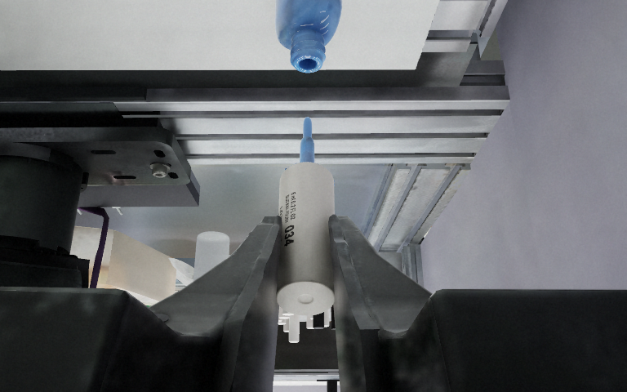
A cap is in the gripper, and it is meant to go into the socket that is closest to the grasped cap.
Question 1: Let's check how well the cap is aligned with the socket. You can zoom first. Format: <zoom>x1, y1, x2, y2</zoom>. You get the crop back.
<zoom>240, 50, 420, 230</zoom>
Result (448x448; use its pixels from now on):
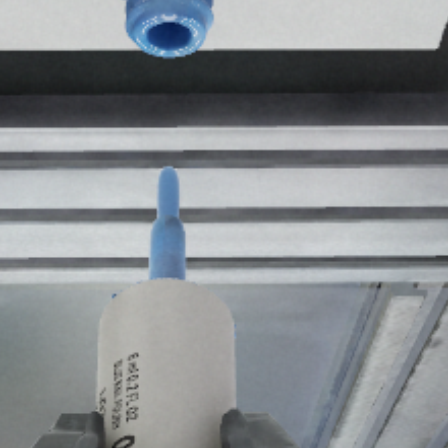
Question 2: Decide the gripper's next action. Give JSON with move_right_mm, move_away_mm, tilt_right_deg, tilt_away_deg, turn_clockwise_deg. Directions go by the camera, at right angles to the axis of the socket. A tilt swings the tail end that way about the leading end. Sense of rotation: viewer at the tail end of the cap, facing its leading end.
{"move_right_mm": 0.1, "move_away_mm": -5.9, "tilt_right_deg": 0, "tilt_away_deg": 25, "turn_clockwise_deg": 0}
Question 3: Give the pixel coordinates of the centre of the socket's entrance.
[169, 36]
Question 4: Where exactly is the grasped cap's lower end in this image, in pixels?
[168, 169]
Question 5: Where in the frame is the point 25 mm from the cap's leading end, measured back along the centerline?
[167, 281]
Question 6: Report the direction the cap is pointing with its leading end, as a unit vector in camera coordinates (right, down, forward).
[0.00, -0.68, 0.73]
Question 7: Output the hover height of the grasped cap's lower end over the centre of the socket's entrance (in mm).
19
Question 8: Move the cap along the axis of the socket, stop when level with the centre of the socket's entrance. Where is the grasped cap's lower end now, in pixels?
[168, 60]
